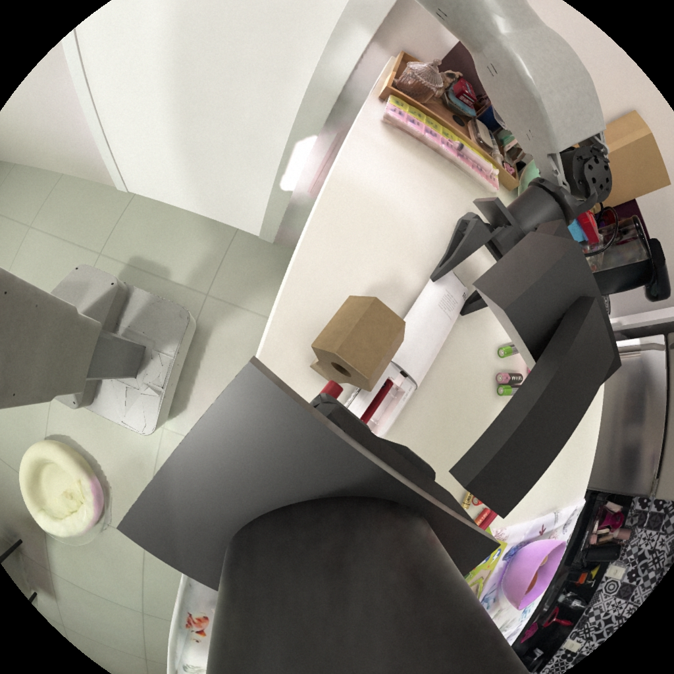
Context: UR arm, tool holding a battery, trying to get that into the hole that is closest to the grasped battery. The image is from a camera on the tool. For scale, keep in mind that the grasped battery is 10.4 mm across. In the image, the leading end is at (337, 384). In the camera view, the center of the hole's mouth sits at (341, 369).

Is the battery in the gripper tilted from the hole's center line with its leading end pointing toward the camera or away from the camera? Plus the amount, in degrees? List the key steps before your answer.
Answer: If it were straight, the battery would be seen about 79° from end-on
It's seen about 80° from end-on
Its tail end leans 80 - 79 = 1° away from the camera, so its leading end points toward the camera
Answer: Toward, 1°
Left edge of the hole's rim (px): (331, 362)
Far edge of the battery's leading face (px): (336, 385)
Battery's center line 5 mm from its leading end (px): (332, 390)
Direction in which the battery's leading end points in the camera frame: [0.60, -0.74, 0.30]
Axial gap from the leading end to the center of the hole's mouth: 10.0 mm
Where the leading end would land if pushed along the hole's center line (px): (346, 370)
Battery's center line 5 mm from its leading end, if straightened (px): (332, 391)
